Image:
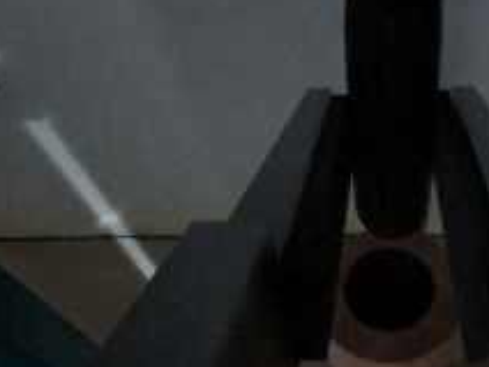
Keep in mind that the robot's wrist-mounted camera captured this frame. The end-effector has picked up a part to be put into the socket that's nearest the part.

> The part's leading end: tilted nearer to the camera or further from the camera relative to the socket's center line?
further
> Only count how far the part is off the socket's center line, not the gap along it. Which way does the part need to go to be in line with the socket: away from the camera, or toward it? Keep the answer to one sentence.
It needs to go toward the camera.
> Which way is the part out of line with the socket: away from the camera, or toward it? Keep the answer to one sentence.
It is out of line away from the camera.
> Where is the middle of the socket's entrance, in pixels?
(389, 286)
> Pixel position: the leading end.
(391, 218)
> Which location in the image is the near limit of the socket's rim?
(389, 328)
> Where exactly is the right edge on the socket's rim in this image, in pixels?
(432, 287)
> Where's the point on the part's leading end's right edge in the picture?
(421, 218)
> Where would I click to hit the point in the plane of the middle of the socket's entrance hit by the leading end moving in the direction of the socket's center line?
(391, 262)
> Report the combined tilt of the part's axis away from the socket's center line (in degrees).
2
